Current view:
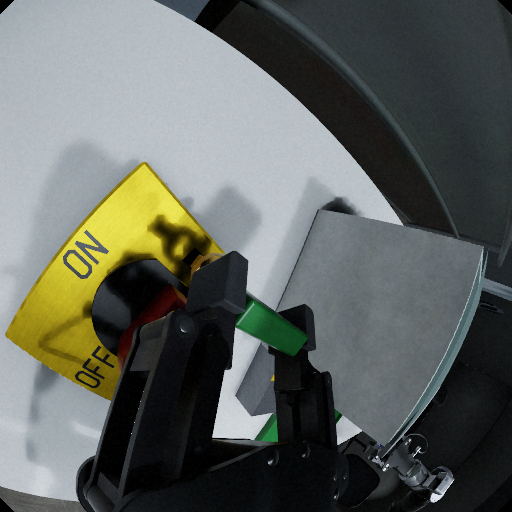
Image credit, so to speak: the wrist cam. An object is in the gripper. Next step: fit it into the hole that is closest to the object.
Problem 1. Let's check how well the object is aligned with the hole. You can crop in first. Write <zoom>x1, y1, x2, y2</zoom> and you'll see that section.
<zoom>140, 210, 240, 310</zoom>
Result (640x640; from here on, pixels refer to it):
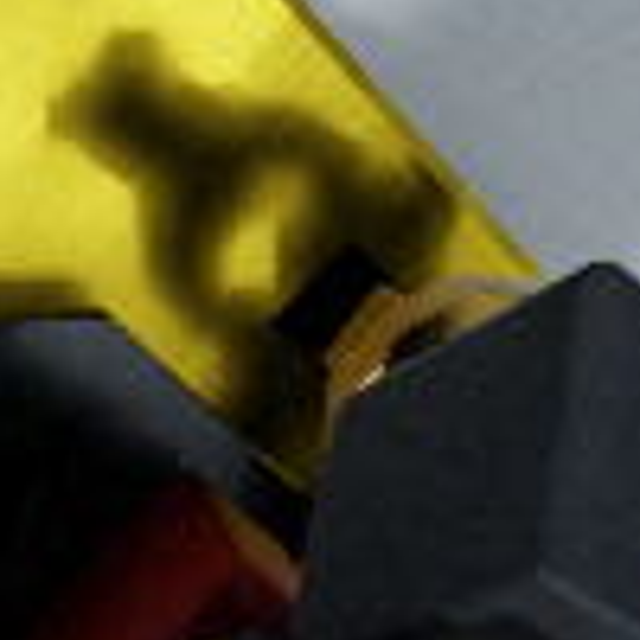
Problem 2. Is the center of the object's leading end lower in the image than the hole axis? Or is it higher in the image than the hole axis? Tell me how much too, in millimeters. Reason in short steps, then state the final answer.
Leading end at (377, 341), hole at (348, 319)
Gap along the axis ≈ 14.9 mm
Pushed straight in, it lands at (328, 298)
Its miss has a component of 24.9 px toward the top of the picture
Scale that way ≈ 9.73 px/mm
Offset = 24.9 / 9.73 = 2.6 mm
=> Higher, 2.6 mm
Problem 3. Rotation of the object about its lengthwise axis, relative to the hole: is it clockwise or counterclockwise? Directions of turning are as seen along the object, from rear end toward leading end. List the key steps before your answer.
Across its leading end, its midline runs from (350, 377) to (405, 306)
Matched to the hole, that would run from (346, 373) to (409, 309)
So it's rolled about 8° counterclockwise
=> Counterclockwise
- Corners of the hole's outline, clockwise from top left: (351, 245), (419, 315), (346, 392), (275, 323)
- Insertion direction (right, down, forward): [-0.53, -0.26, 0.81]
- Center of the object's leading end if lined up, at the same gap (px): (400, 364)
